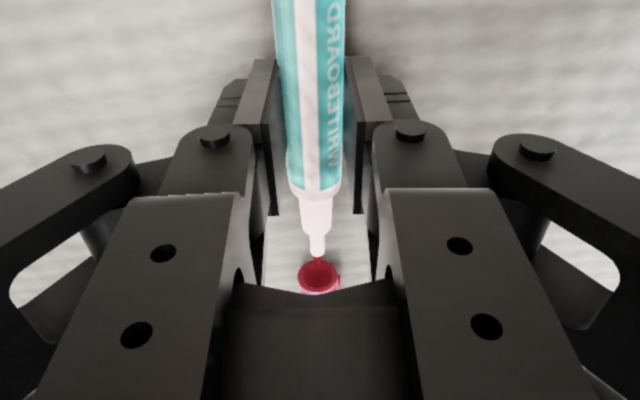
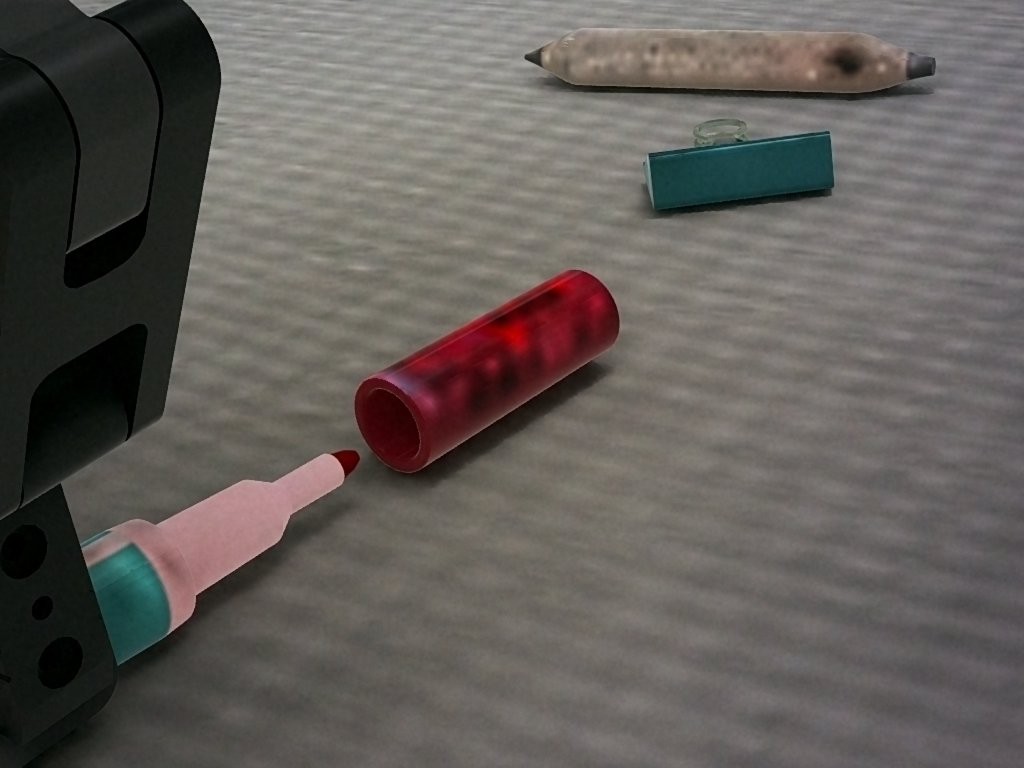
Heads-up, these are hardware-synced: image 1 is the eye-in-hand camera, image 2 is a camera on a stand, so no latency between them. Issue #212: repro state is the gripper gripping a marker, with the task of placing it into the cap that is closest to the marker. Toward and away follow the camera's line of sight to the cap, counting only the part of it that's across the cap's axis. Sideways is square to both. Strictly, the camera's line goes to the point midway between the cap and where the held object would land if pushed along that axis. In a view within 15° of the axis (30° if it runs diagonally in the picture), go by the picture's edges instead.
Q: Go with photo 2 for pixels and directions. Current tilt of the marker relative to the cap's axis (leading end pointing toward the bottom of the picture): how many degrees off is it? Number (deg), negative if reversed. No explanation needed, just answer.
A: 1
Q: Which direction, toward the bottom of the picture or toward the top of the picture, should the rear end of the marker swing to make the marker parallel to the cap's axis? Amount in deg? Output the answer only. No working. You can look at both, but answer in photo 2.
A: 1 deg down
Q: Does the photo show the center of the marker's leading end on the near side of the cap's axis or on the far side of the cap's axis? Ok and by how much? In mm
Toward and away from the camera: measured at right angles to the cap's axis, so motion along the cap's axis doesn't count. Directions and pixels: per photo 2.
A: 1.2 mm to the far side
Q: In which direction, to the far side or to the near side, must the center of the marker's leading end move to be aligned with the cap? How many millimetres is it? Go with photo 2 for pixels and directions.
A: 1.2 mm to the near side
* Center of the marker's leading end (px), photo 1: [317, 259]
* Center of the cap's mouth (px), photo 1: [317, 274]
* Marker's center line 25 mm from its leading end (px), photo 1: [316, 212]
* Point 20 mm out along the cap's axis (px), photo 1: [315, 240]
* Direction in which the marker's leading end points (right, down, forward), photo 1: [0.02, 0.73, 0.69]
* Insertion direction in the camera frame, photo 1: [0.03, 0.73, 0.68]
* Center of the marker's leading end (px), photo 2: [355, 455]
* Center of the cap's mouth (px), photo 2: [389, 426]
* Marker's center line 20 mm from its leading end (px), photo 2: [253, 515]
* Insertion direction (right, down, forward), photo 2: [0.66, -0.40, 0.64]
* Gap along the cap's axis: 7.2 mm
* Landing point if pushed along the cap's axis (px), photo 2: [389, 435]
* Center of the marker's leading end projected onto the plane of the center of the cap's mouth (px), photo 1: [318, 271]
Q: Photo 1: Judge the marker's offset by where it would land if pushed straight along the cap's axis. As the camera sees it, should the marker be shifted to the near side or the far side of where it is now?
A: the near side
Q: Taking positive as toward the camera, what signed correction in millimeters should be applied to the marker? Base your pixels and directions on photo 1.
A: +1.7 mm
